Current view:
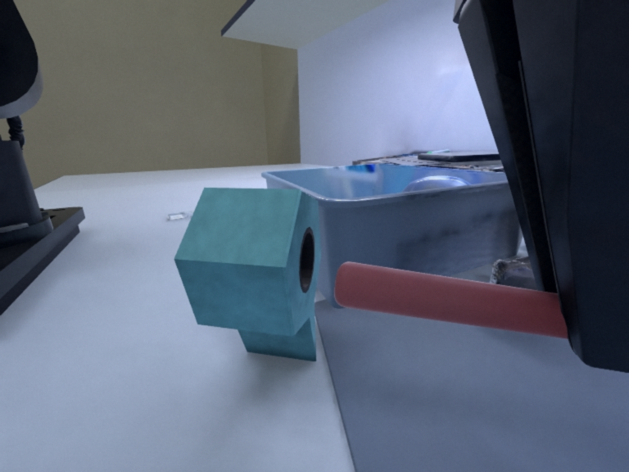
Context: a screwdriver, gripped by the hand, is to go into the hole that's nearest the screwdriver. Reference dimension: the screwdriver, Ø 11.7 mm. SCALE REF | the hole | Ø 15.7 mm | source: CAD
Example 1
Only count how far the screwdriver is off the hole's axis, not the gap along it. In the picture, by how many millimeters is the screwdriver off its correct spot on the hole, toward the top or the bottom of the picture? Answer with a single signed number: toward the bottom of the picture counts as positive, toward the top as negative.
+5.6 mm
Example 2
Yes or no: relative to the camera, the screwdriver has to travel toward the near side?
No
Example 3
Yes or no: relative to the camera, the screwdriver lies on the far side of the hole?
No
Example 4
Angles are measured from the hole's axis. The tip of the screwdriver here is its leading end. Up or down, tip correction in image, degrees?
Down 4°
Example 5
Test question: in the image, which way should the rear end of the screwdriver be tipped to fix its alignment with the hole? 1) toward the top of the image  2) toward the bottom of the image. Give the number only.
1
